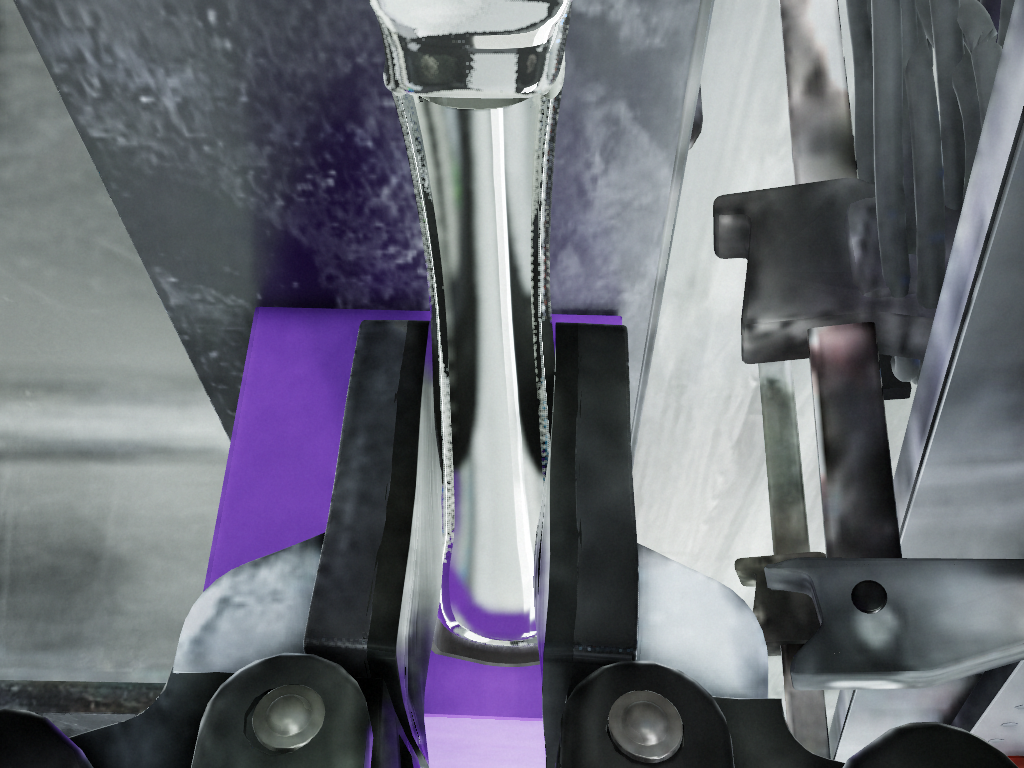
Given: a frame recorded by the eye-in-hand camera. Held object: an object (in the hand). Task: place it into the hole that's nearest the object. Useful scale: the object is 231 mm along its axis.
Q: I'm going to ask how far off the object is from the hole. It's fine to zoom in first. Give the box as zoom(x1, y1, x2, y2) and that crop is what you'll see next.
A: zoom(380, 360, 710, 690)
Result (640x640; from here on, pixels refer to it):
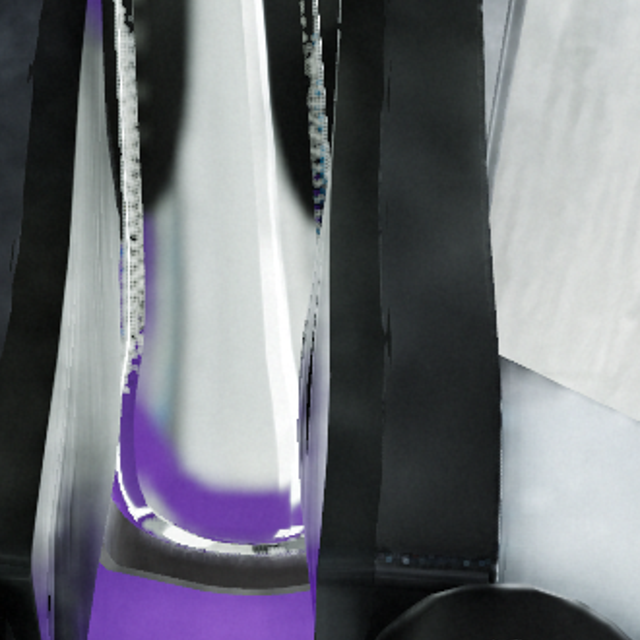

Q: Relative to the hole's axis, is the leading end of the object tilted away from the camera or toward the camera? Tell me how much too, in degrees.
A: toward, 1°

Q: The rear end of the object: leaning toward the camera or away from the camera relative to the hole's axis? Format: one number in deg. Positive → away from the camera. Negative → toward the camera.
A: 1

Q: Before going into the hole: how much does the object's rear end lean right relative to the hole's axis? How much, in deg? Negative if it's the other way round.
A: 1
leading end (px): (248, 510)
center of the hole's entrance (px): (248, 517)
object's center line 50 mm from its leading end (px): (233, 206)
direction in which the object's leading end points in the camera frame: [0.01, 0.52, 0.86]
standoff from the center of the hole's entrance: 0.2 cm
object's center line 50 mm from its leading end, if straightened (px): (223, 227)
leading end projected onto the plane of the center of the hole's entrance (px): (249, 518)
